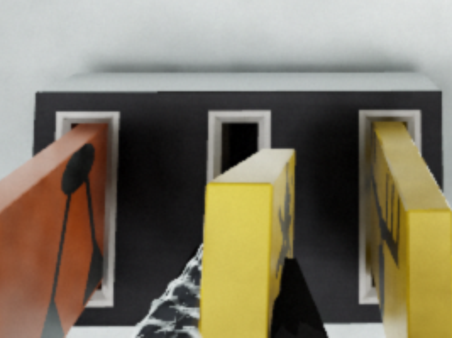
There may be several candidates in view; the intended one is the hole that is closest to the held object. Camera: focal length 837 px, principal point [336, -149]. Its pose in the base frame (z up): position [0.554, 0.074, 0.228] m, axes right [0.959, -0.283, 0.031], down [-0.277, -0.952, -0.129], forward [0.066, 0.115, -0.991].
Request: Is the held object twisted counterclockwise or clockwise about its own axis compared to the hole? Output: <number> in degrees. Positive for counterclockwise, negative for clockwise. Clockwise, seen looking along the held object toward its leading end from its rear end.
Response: -1
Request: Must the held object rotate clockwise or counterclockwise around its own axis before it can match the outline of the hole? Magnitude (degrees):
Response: counterclockwise, 1 deg
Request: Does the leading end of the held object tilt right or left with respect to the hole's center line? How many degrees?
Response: right, 2 deg
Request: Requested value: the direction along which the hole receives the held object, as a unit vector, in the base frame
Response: [0.00, 0.00, -1.00]
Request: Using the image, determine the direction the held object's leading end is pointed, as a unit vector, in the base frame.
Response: [-0.04, -0.17, -0.98]
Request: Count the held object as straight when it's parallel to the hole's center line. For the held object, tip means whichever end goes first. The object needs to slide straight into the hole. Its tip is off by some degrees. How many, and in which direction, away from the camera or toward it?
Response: 10 degrees, away from the camera.
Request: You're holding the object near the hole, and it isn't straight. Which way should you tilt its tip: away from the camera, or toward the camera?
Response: toward
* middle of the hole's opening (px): [238, 206]
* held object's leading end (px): [275, 237]
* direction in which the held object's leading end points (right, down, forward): [-0.02, 0.30, 0.95]
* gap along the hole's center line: 17 mm
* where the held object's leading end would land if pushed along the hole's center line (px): [279, 212]
